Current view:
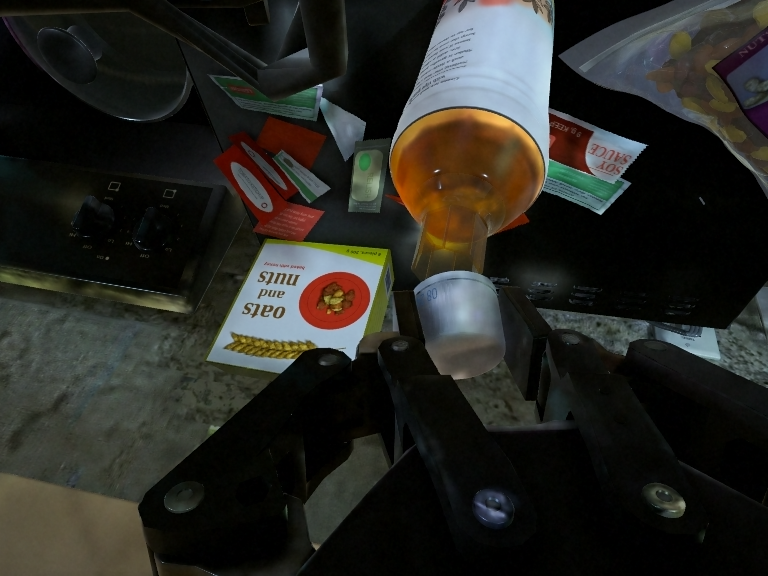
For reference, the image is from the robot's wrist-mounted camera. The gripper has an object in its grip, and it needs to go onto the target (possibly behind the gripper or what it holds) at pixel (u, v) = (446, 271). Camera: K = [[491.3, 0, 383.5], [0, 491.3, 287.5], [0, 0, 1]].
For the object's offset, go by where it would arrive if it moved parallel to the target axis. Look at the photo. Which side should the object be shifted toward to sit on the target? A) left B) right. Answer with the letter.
A
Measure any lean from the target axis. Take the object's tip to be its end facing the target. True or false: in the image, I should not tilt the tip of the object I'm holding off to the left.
True
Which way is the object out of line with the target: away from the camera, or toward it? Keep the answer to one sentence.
It is out of line away from the camera.
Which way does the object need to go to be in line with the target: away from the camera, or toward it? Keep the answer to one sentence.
It needs to go toward the camera.
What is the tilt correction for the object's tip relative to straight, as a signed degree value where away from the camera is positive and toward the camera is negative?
-2°
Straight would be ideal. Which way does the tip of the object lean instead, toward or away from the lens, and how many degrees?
Away from the lens, 2°
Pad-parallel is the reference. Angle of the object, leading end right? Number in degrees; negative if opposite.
1
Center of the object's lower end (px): x=452, y=299
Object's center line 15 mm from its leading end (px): x=457, y=334
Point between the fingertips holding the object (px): x=452, y=315
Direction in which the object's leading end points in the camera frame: [-0.02, -0.77, 0.64]
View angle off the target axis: 50°
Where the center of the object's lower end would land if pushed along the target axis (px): x=455, y=282
